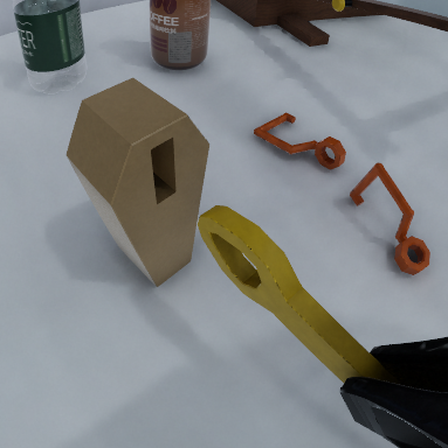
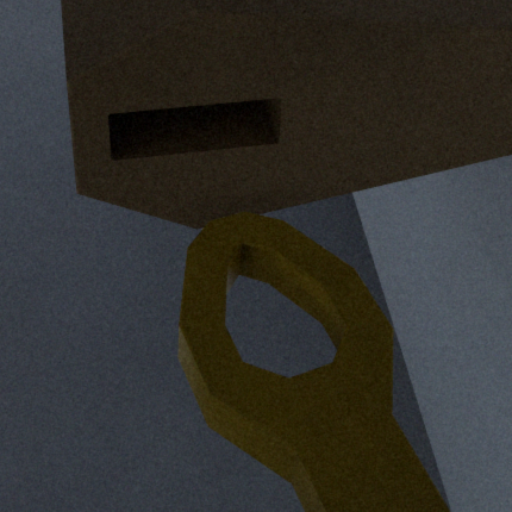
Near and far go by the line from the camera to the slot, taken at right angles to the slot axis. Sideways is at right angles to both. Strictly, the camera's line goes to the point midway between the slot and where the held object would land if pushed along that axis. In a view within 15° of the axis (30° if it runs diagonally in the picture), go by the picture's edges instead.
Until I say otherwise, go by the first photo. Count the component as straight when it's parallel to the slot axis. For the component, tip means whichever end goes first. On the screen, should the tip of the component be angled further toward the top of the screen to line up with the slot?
No
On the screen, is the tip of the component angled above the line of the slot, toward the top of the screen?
Yes
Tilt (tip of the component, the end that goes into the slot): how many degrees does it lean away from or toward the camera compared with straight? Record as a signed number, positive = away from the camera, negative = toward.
-9°
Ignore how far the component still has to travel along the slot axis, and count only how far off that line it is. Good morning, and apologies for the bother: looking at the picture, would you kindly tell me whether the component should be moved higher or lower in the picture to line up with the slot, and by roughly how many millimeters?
Higher, by 1.8 mm
